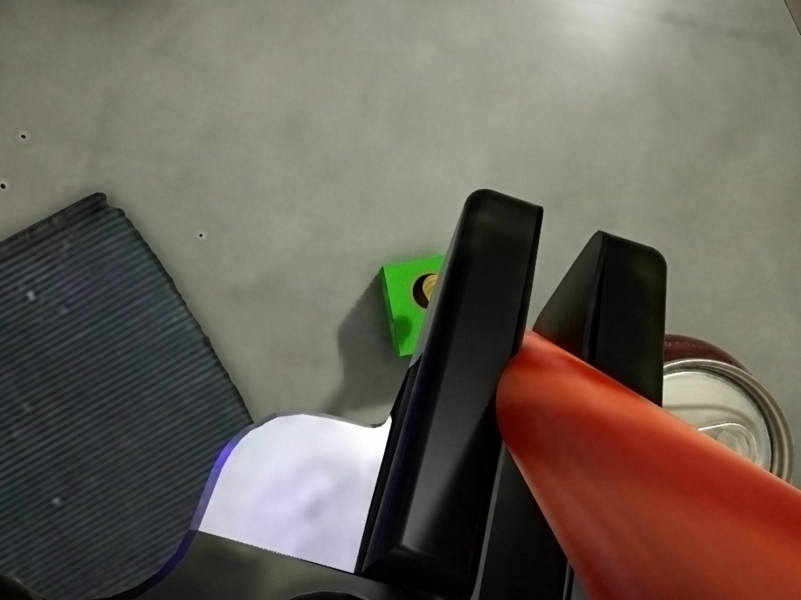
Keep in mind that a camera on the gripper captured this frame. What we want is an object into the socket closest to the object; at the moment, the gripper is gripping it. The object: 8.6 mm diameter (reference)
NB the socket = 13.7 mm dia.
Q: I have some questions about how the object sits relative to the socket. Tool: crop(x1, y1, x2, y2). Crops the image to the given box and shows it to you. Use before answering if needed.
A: crop(390, 240, 490, 340)
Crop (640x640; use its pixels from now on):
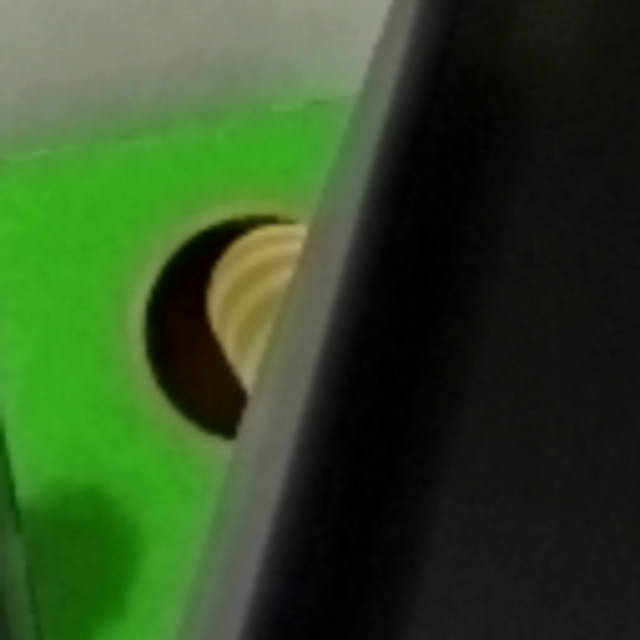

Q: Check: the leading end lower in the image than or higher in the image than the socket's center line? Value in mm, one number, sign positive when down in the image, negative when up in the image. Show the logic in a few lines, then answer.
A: Leading end at (286, 301), socket at (258, 329)
Gap along the axis ≈ 21.5 mm
Pushed straight in, it lands at (244, 308)
Its miss has a component of 21.9 px up in the image
Scale that way ≈ 16.62 px/mm
Offset = 21.9 / 16.62 = 1.3 mm
Answer: -1.3
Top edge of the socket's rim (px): (258, 215)
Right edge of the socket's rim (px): (373, 330)
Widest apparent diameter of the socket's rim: 229 px
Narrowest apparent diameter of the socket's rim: 227 px
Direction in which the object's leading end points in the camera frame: [0.00, -0.07, 1.00]
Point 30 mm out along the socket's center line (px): (320, 322)
